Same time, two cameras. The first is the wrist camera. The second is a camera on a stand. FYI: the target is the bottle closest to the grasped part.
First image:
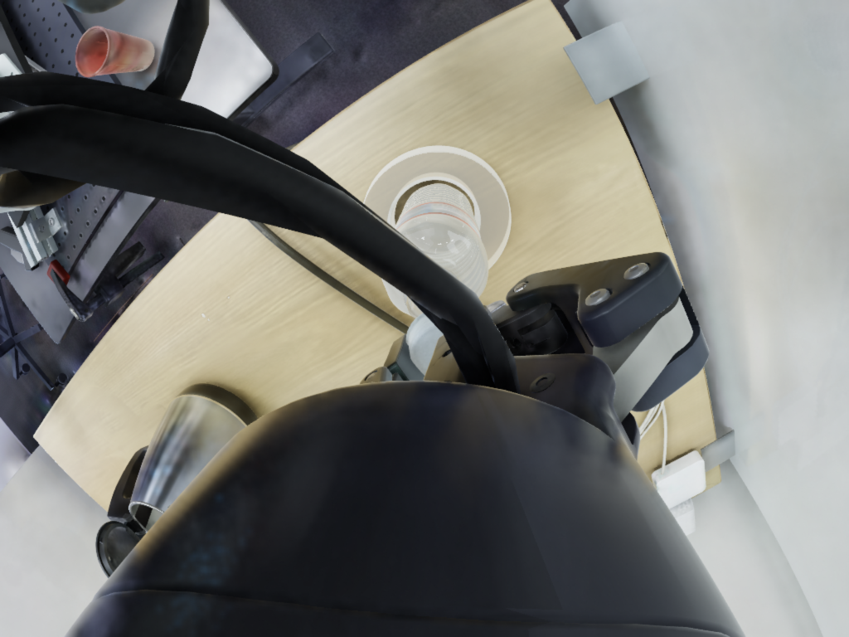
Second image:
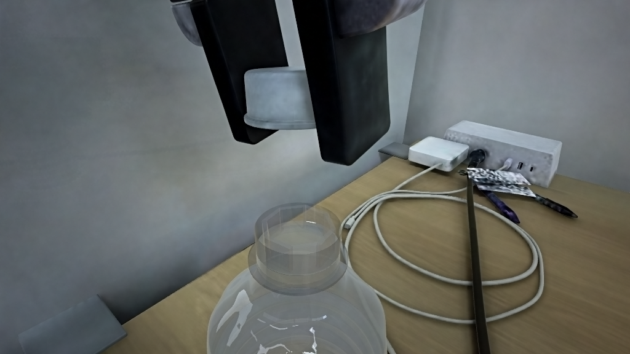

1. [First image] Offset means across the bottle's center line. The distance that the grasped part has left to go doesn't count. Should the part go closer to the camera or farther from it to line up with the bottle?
Closer
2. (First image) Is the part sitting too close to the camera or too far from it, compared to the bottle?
Too far
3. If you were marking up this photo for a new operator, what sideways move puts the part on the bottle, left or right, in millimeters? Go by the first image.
Left, 4.2 mm
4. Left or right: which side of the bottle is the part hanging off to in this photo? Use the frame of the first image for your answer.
right
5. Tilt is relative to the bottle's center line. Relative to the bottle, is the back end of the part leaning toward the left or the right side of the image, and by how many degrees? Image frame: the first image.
Toward the right side, 7 degrees
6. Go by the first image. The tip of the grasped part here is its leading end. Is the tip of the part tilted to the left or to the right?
The tip is tilted to the left.
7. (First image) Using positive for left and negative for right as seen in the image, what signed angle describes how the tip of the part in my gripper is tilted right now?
7°
